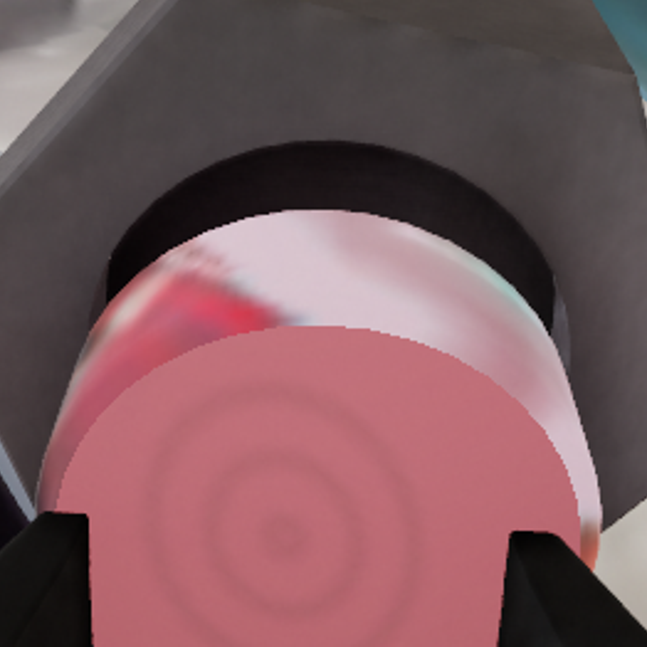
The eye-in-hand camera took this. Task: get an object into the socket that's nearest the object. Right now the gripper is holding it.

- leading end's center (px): [319, 426]
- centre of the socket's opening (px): [327, 363]
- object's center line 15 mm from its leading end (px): [317, 529]
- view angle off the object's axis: 35 degrees
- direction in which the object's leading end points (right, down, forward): [0.02, -0.40, 0.92]
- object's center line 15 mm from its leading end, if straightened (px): [314, 530]
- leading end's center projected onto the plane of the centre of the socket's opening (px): [321, 383]
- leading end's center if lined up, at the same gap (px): [325, 405]
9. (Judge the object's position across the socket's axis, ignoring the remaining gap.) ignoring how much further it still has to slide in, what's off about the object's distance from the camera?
it's too far
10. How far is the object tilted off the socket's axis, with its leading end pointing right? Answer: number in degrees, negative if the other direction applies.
-1
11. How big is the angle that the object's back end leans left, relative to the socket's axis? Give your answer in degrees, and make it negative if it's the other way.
-1
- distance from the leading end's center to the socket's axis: 2.5 mm
